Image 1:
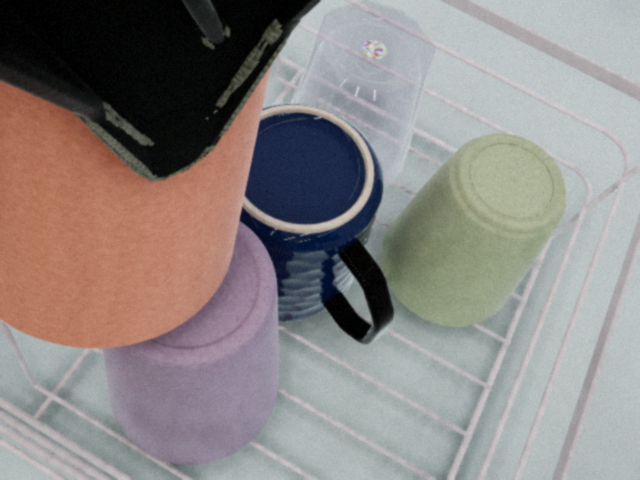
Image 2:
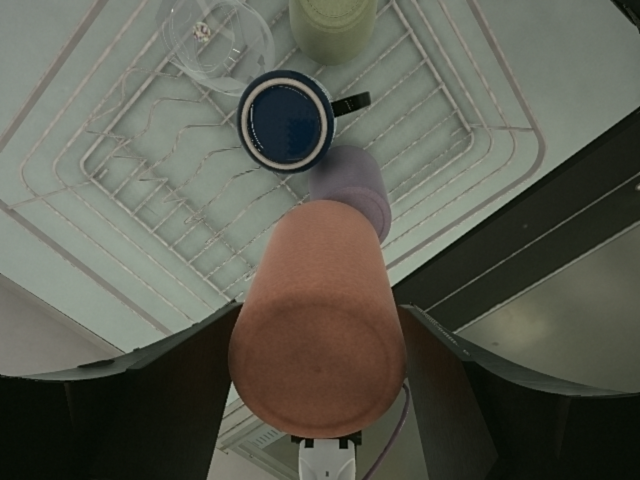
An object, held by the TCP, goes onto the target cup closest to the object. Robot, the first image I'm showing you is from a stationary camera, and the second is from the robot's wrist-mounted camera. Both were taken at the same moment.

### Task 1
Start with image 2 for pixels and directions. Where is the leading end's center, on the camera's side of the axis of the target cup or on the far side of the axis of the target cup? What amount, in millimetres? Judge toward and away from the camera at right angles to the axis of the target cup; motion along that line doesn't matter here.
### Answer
far side, 19.6 mm

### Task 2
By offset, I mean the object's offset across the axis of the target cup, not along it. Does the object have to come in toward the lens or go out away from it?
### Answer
in

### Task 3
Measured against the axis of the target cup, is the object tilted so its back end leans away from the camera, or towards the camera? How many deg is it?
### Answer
towards, 9°

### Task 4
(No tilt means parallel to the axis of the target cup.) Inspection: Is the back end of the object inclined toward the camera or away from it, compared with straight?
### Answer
The back end is inclined 9° toward the camera.
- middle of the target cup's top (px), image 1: (188, 280)
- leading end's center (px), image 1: (102, 223)
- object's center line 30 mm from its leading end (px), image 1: (104, 170)
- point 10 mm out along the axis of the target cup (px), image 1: (188, 268)
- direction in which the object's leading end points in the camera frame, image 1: [-0.30, 0.49, 0.82]
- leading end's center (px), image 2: (324, 256)
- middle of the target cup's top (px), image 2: (353, 223)
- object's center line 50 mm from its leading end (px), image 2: (322, 281)
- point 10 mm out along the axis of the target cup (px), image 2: (354, 228)
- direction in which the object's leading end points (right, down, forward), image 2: [0.03, -0.26, 0.96]
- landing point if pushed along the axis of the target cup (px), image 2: (324, 248)
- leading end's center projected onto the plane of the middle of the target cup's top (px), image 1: (108, 240)

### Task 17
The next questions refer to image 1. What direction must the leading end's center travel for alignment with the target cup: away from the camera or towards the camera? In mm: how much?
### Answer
towards, 20.6 mm

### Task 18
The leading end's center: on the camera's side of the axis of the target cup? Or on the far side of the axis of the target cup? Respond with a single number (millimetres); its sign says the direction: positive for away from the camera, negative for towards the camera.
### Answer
20.6

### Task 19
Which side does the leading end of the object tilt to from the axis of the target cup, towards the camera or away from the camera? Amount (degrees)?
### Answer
towards, 1°

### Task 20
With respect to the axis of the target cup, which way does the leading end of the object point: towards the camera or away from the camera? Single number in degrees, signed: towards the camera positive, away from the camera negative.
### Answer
1

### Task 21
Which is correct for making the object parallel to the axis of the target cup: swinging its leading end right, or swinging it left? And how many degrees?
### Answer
right, 9°

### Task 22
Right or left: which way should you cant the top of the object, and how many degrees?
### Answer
Left, 9 degrees
